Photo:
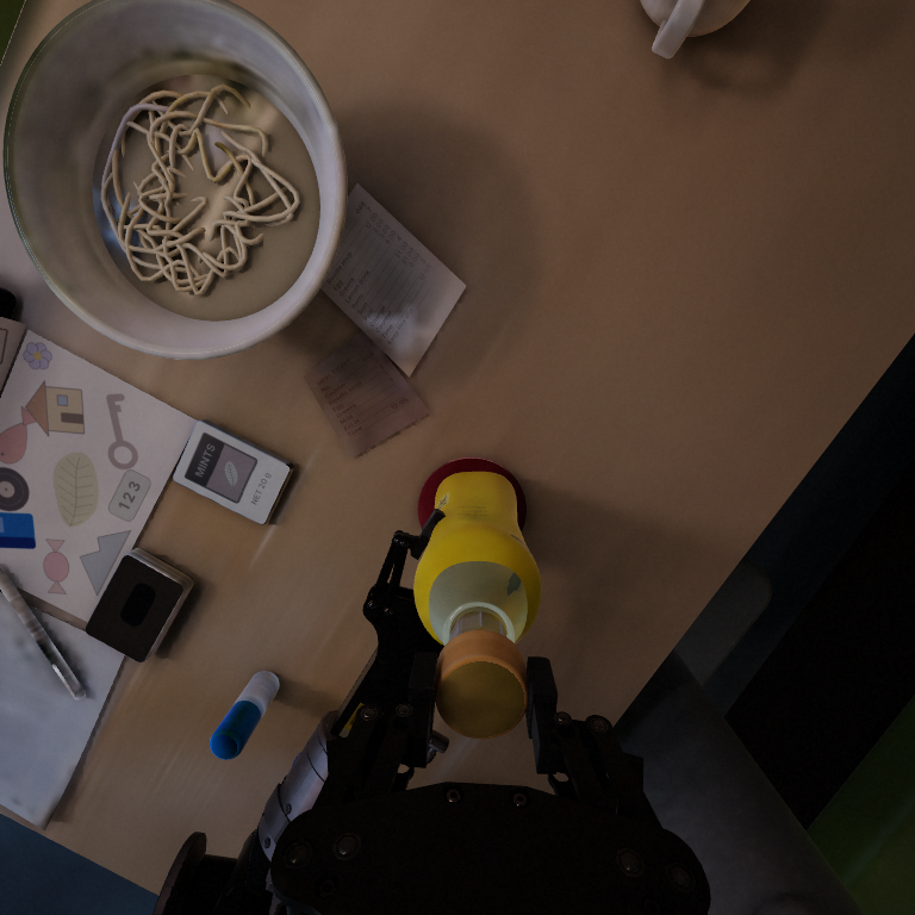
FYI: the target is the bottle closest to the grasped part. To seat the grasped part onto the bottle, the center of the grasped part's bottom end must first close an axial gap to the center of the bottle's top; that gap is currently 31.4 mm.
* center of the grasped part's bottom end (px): [480, 669]
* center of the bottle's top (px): [479, 653]
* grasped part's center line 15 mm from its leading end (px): [481, 697]
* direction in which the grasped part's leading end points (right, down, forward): [0.03, -0.19, 0.98]
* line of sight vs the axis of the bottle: 31°
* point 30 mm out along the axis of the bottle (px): [480, 699]
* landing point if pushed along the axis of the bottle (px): [479, 625]

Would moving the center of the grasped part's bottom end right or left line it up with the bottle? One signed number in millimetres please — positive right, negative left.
-0.5

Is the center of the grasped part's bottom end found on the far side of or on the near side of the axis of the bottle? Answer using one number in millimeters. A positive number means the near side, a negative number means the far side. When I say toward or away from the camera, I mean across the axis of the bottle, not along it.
12.7
